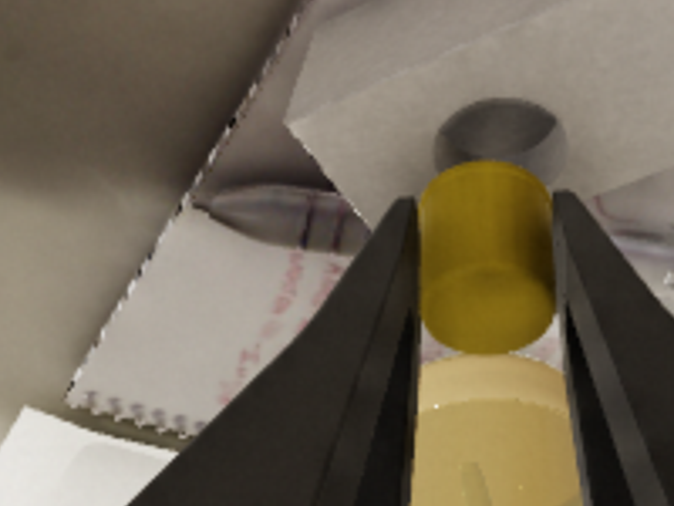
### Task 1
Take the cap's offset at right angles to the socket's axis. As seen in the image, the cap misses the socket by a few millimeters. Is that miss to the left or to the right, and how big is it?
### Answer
To the left, 3.2 mm
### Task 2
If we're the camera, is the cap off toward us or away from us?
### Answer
away from us
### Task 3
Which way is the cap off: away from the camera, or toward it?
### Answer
away
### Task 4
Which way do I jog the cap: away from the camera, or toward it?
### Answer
toward
